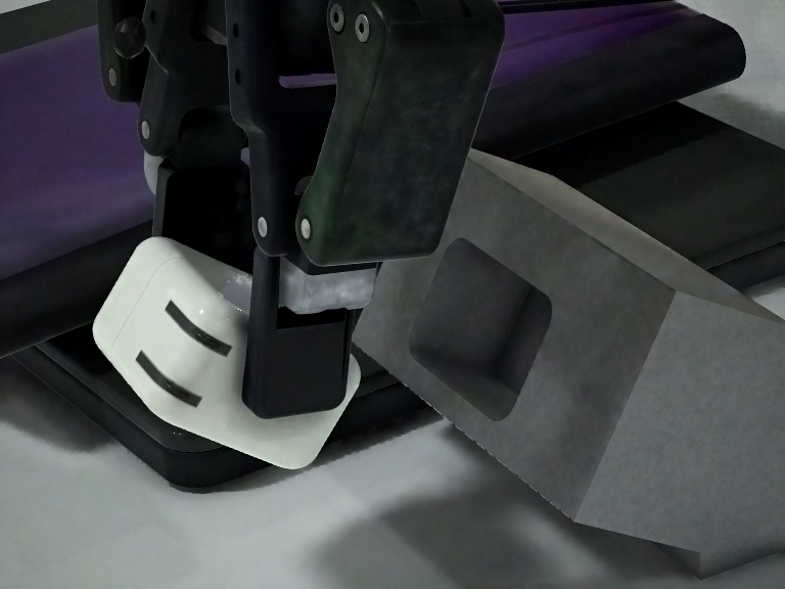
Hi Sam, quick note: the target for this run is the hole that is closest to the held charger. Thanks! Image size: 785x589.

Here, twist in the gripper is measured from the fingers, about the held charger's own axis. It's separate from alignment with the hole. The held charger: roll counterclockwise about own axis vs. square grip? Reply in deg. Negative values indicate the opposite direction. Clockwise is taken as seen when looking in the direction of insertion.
-3
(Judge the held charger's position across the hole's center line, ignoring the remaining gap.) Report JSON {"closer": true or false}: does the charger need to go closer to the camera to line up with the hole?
{"closer": true}
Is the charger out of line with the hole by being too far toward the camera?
No
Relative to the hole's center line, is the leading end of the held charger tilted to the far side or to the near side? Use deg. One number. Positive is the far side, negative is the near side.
2
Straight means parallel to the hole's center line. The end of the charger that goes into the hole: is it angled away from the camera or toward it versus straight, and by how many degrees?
Away from the camera, 2°
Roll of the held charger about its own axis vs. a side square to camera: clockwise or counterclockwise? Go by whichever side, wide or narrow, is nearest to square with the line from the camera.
clockwise
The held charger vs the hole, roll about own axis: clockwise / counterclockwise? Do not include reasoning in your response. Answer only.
clockwise
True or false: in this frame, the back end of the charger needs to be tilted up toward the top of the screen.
False
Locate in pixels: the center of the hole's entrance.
(478,327)
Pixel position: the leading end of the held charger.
(304,385)
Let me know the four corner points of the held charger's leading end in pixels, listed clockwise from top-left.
(297,301), (371,375), (312,473), (242,394)
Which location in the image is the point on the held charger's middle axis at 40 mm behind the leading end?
(162,325)
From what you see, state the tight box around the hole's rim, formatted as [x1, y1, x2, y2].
[402, 230, 559, 430]
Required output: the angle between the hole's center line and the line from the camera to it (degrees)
54 degrees
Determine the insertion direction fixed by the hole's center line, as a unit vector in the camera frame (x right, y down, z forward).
[0.79, 0.23, 0.56]
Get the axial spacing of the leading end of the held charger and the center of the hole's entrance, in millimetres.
35.5 mm
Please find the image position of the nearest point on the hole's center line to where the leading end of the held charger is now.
(352,291)
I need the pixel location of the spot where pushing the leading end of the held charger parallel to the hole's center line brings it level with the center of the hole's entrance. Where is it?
(430,418)
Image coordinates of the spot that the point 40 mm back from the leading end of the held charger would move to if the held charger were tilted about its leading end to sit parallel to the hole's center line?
(153,345)
